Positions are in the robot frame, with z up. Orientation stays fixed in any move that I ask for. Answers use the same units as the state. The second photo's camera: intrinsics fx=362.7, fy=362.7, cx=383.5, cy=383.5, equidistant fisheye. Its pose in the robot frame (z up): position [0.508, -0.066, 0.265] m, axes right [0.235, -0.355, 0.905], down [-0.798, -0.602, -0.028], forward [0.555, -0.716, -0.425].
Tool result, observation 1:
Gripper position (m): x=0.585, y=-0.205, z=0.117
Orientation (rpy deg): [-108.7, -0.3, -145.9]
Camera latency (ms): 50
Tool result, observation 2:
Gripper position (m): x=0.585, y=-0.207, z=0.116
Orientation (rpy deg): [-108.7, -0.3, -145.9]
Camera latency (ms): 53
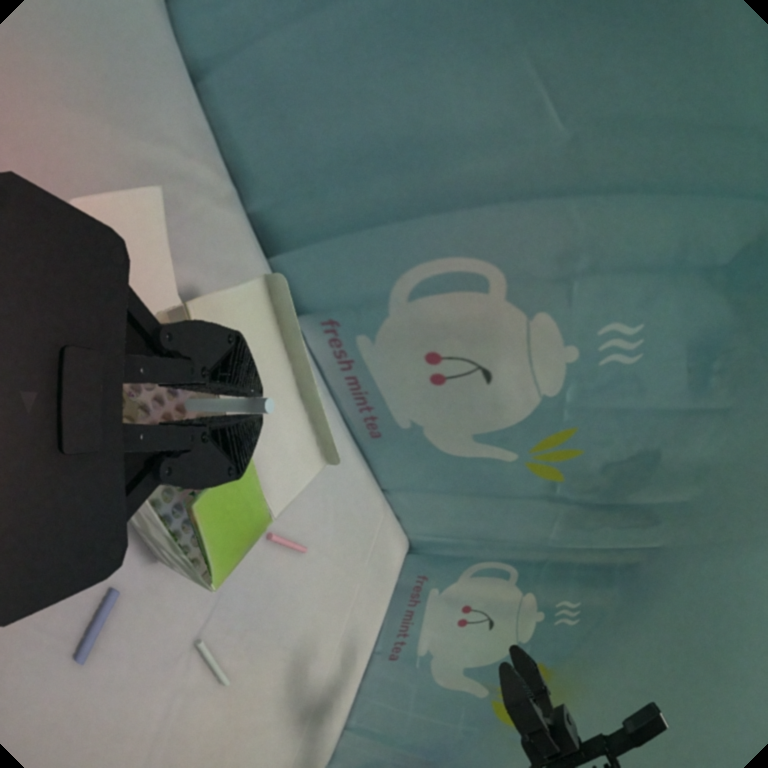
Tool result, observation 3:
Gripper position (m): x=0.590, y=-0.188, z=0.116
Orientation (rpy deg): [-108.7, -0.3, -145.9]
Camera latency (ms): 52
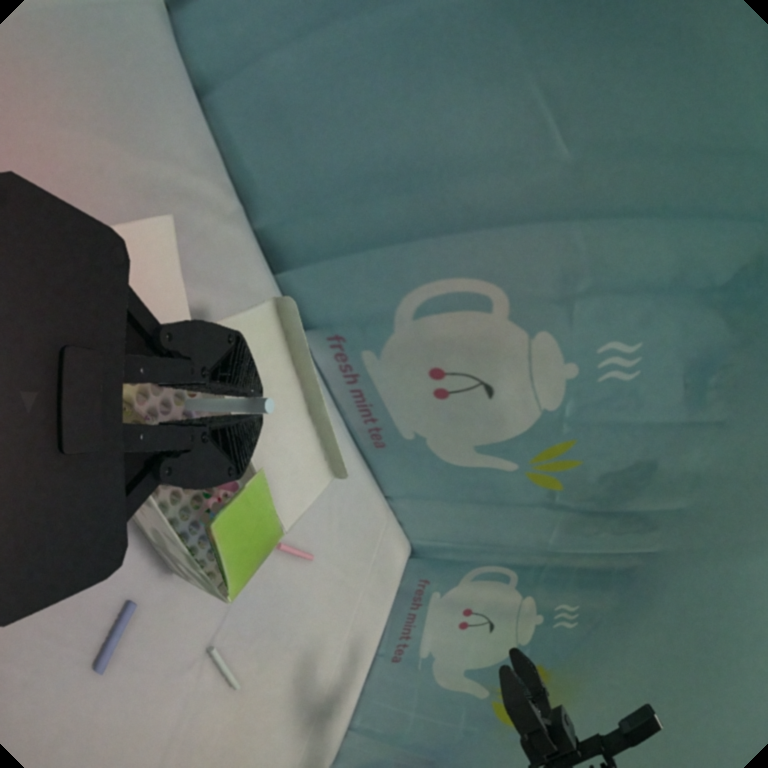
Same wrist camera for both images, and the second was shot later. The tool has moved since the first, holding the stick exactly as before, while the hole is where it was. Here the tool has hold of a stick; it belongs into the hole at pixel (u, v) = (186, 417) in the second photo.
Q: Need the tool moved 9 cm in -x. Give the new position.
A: x=0.500, y=-0.188, z=0.116

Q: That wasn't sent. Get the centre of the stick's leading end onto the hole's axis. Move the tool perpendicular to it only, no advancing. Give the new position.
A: x=0.583, y=-0.193, z=0.116
